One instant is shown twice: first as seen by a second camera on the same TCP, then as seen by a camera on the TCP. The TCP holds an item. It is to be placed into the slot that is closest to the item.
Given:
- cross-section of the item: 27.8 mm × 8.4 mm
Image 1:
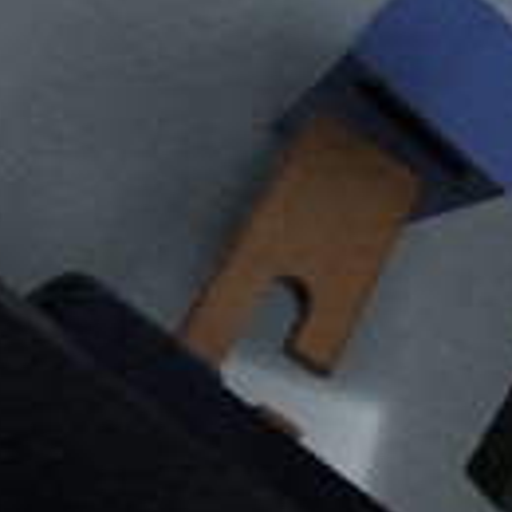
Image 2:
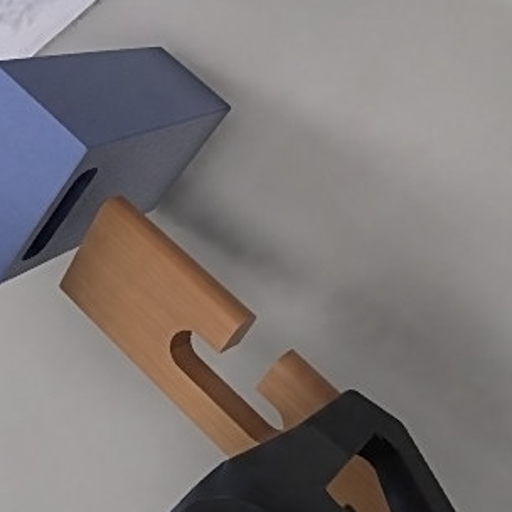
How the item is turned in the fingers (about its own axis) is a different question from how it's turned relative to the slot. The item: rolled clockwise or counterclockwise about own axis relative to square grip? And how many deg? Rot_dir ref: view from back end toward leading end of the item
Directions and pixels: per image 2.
1 degree counterclockwise
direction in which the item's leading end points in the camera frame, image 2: [-0.64, -0.61, 0.46]
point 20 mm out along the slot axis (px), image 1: (353, 206)
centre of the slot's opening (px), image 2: (58, 215)
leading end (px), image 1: (364, 151)
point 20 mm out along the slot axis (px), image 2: (122, 277)
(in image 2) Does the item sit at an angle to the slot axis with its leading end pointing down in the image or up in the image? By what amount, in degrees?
1 degree down
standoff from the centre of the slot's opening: 7.9 mm
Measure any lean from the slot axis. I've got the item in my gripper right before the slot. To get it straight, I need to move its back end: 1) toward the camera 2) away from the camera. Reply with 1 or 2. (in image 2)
2
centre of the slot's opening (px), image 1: (412, 129)
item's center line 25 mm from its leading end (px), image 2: (166, 315)
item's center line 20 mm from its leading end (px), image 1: (319, 234)
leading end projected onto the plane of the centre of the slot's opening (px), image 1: (387, 123)
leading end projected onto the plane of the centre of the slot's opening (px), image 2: (67, 220)
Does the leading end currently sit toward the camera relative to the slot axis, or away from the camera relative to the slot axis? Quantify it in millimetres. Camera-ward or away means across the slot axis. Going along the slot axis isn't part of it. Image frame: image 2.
8.2 mm away
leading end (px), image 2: (91, 243)
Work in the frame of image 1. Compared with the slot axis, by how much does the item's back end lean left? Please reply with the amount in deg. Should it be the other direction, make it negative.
-9
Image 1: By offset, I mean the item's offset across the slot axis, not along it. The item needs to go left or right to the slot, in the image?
Right
